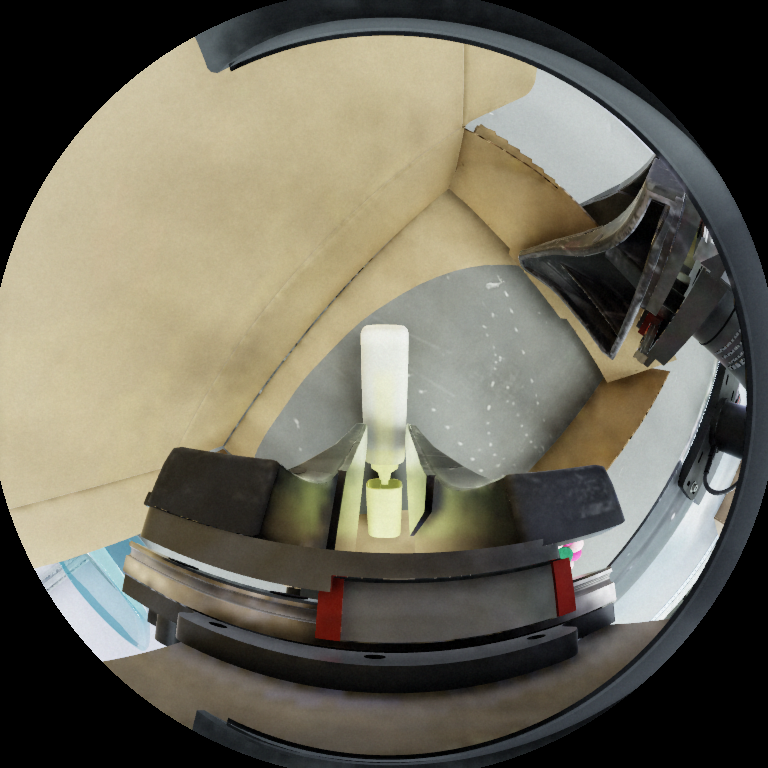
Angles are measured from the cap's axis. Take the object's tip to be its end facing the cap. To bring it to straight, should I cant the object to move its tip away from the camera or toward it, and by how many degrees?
Tip toward the camera, 16°
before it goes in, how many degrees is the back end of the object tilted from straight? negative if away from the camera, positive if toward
+16°
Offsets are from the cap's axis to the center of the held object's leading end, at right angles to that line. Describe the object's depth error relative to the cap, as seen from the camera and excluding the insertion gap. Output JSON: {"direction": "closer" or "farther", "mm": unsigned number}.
{"direction": "closer", "mm": 3.6}
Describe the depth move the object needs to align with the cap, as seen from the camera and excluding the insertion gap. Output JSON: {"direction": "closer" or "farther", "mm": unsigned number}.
{"direction": "farther", "mm": 3.6}
